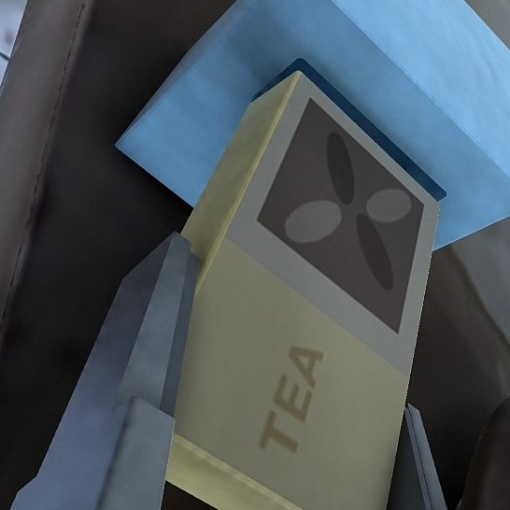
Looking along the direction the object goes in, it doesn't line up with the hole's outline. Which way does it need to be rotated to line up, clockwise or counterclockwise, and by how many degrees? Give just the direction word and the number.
counterclockwise 3

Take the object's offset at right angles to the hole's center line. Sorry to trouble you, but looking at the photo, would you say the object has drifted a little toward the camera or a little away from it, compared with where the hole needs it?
toward

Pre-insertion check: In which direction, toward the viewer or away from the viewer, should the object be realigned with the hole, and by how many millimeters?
Away from the viewer, 4.5 mm

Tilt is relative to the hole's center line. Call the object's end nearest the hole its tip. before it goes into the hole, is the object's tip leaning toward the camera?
yes

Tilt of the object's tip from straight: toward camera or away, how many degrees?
Toward, 4°

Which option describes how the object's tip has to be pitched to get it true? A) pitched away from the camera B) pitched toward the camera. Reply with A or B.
A
